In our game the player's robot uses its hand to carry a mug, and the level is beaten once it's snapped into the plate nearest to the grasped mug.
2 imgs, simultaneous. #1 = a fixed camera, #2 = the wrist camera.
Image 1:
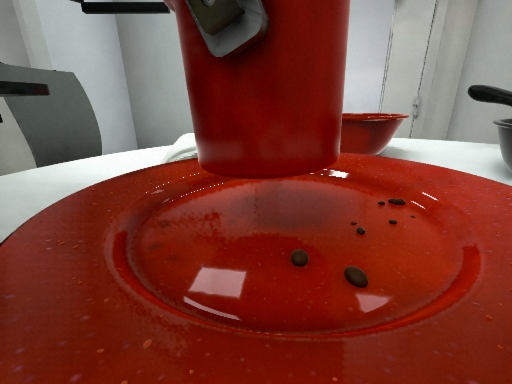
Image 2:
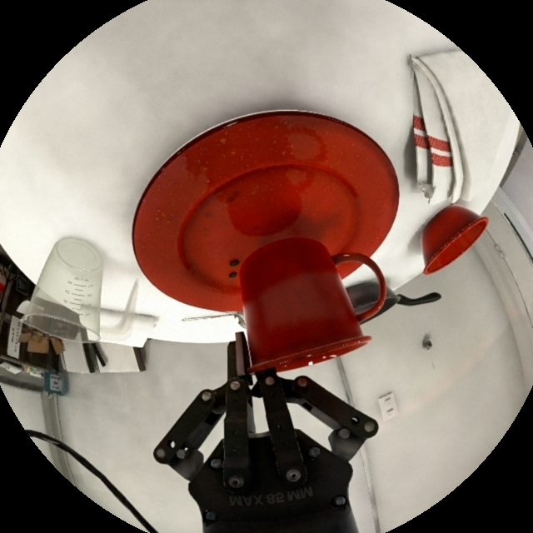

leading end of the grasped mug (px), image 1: [268, 159]
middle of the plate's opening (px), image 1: [269, 189]
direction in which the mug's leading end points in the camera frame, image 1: [0.06, 0.93, 0.35]
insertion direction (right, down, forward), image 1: [0.02, 0.94, 0.34]
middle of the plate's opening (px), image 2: [279, 250]
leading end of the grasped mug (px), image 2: [284, 267]
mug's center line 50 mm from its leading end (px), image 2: [300, 322]
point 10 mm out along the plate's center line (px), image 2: [282, 259]
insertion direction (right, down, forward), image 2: [-0.22, -0.83, 0.51]
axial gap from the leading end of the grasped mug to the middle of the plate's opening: 19.0 mm
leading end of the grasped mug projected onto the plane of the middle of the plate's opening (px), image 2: [279, 250]
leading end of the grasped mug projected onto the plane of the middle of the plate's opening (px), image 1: [267, 190]
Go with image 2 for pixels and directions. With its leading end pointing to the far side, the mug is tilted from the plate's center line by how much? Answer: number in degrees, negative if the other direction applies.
2
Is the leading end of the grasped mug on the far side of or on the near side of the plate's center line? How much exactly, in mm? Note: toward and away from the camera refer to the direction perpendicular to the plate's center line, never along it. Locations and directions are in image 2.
near side, 1.1 mm
